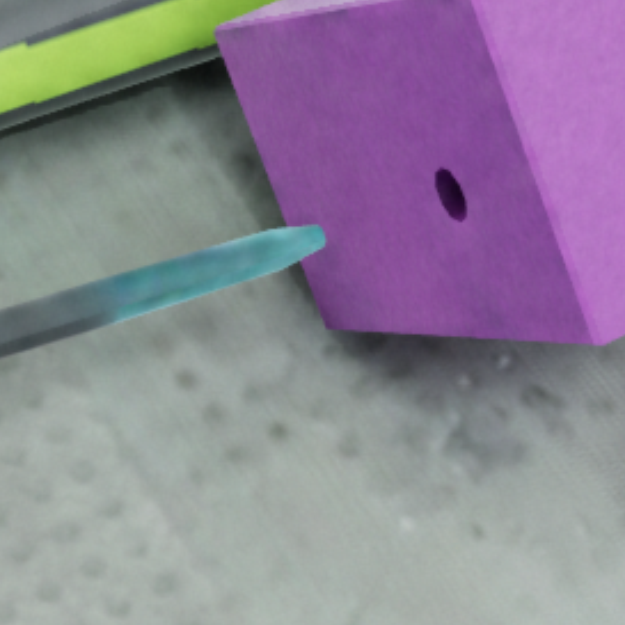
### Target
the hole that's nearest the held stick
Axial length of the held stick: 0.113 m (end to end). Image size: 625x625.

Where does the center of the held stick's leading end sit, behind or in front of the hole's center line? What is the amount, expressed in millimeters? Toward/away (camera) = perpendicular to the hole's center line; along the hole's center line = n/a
behind, 5.9 mm
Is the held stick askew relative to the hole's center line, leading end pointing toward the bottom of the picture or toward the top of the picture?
down
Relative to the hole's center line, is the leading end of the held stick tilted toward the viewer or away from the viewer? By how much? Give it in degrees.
away, 2 degrees
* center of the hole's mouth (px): (450, 194)
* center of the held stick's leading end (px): (320, 236)
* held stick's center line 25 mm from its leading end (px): (49, 319)
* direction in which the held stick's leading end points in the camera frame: [0.87, -0.32, 0.38]
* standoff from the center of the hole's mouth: 10.0 mm
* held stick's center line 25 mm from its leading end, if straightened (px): (59, 351)
